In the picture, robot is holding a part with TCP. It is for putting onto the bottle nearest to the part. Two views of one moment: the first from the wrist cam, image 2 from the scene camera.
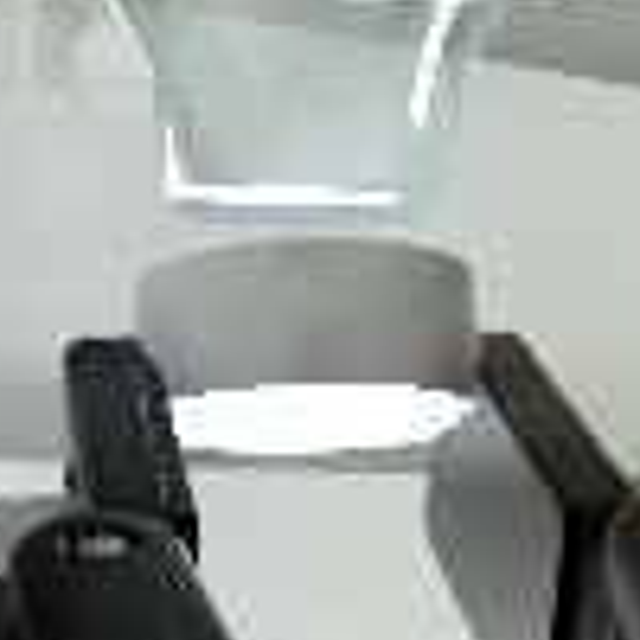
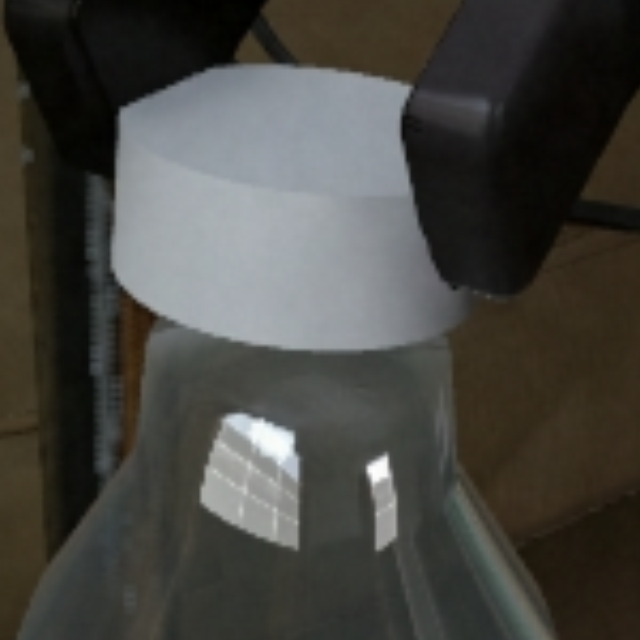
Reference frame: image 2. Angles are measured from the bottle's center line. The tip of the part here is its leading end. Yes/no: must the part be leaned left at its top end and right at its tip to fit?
yes

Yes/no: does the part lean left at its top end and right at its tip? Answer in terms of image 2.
no

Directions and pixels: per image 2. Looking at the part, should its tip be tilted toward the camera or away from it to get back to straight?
away

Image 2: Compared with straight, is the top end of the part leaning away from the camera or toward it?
Away
